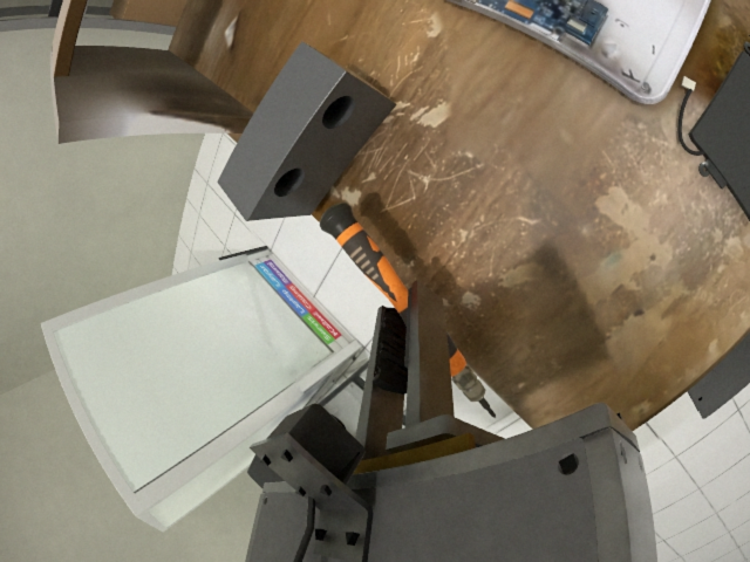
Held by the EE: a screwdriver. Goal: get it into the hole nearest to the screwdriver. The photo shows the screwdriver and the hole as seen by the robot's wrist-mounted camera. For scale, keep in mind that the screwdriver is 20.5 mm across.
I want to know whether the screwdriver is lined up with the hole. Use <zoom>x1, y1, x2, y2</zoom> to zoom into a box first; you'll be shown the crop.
<zoom>230, 120, 450, 340</zoom>
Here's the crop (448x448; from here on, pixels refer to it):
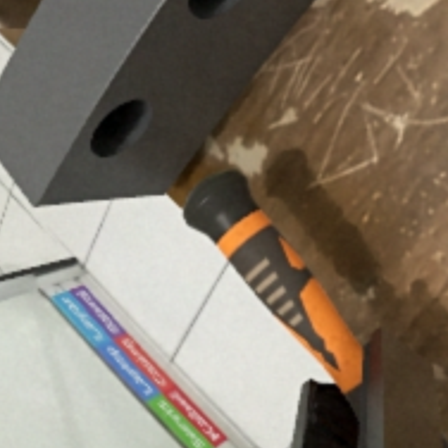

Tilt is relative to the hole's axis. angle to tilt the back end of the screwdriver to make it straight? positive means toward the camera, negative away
+8°

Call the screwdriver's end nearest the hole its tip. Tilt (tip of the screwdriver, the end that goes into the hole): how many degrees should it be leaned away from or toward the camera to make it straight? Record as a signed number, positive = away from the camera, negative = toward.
8°
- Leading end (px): [202, 182]
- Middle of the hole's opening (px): [122, 128]
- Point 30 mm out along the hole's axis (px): [184, 198]
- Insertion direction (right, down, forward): [-0.66, -0.74, 0.15]
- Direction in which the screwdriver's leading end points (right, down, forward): [-0.62, -0.78, 0.01]
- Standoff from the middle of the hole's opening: 30.2 mm
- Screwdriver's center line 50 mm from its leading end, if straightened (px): [326, 319]
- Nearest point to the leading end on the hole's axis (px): [185, 199]
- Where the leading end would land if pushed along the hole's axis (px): [137, 112]
